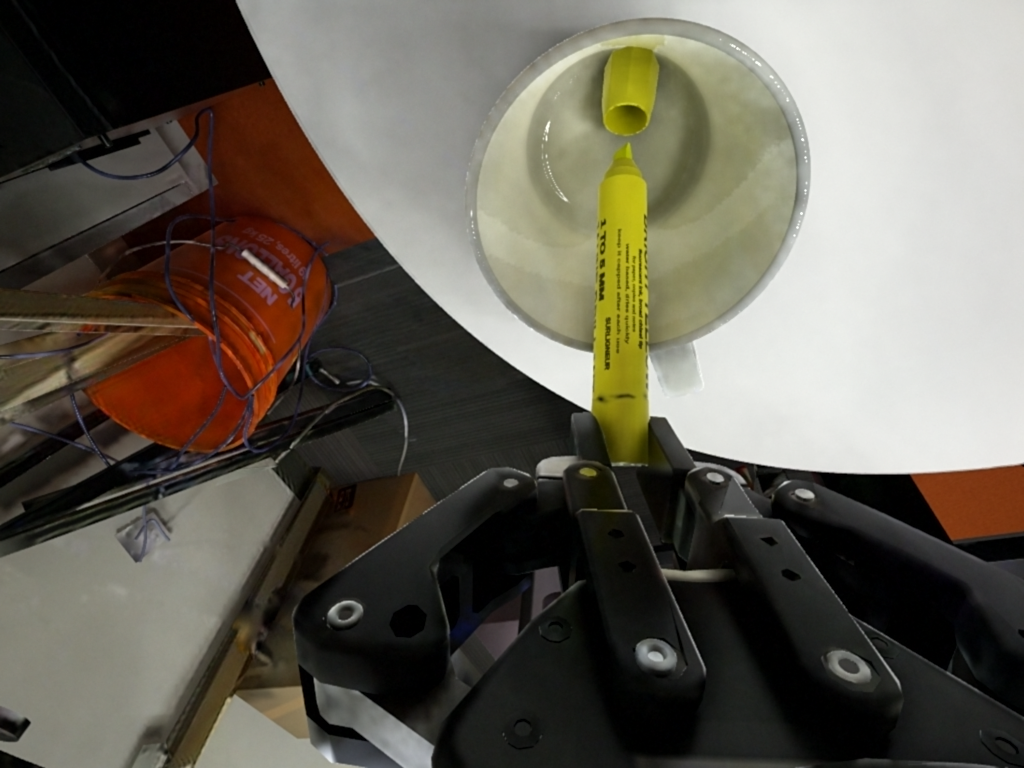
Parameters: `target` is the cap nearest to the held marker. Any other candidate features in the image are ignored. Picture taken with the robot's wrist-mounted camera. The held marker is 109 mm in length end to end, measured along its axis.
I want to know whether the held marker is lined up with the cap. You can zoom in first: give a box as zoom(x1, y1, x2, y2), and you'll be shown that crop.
zoom(510, 60, 710, 260)
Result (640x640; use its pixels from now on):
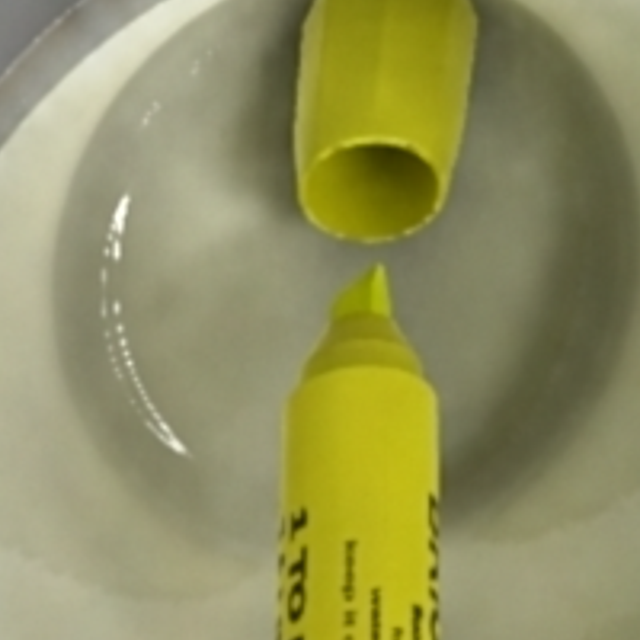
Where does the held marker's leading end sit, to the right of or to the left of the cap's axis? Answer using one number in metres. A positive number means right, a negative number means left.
+0.0002
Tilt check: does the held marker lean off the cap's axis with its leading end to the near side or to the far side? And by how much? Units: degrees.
near side, 4°
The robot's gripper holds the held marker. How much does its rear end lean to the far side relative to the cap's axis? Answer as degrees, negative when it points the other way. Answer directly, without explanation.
+4
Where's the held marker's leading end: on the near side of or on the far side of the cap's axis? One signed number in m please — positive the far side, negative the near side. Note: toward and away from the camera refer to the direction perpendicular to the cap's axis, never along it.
-0.0020
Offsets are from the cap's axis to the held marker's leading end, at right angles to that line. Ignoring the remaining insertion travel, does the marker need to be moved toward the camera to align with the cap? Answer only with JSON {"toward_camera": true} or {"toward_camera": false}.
{"toward_camera": false}
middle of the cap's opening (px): (371, 192)
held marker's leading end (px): (365, 271)
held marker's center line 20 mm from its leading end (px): (363, 442)
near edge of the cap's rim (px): (376, 141)
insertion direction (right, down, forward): [0.14, -0.96, 0.24]
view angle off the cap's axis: 49°
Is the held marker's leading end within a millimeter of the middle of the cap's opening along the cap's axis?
no
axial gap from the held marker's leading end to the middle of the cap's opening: 0.0118 m
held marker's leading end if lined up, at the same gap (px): (361, 284)
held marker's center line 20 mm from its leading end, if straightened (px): (347, 435)
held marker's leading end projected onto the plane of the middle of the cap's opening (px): (374, 178)
